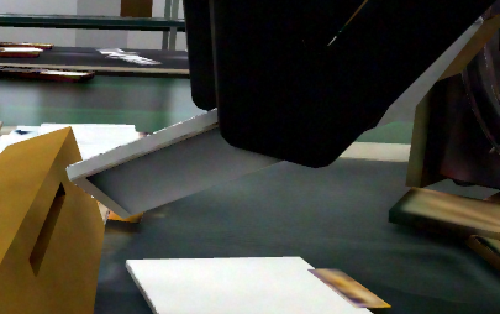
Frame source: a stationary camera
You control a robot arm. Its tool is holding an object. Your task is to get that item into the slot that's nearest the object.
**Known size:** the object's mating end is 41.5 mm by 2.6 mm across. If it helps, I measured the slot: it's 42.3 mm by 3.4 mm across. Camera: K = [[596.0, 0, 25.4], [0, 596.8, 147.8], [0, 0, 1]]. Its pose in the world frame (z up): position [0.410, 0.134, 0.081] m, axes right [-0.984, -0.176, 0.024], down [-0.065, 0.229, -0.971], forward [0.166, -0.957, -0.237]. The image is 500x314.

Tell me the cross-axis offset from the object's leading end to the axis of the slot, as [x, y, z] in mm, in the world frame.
[-0.7, 0.1, -1.7]
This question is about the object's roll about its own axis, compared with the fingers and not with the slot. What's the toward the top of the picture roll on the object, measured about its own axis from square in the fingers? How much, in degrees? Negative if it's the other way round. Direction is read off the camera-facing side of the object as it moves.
+27
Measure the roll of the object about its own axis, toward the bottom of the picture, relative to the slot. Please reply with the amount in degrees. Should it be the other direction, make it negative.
-30
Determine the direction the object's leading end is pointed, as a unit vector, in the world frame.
[0.89, 0.01, -0.45]
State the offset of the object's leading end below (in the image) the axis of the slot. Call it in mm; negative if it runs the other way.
-1.8
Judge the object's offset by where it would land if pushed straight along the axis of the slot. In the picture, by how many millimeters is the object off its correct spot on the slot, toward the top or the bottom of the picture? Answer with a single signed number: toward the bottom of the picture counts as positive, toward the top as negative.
-1.8 mm
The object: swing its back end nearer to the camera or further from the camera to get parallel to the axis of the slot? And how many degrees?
1° further
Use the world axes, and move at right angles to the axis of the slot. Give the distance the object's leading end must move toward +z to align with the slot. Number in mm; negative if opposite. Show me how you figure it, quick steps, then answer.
Move toward the bottom of the picture ≈ 1.8 mm, along [-0.34, 0.29, -0.89]
Move further from the camera ≈ 0.5 mm, along [-0.10, -0.96, -0.27]
z: 1.8 × -0.89 + 0.5 × -0.27 = -1.7 mm
Answer: -1.7
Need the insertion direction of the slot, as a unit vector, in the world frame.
[0.93, 0.00, -0.36]
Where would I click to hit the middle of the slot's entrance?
x=50, y=221
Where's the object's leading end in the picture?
x=96, y=198
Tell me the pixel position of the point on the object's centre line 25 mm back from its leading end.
x=230, y=146
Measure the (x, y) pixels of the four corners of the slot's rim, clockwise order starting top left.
x=61, y=180, x=66, y=194, x=35, y=279, x=28, y=259
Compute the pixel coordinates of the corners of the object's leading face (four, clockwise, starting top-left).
x=61, y=168, x=118, y=209, x=122, y=219, x=65, y=182
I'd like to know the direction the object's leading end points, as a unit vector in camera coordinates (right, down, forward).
[-0.89, 0.38, 0.25]
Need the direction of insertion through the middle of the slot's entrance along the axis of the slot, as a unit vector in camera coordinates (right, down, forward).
[-0.93, 0.29, 0.24]
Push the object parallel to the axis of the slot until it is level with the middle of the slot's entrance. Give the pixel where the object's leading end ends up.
x=47, y=211
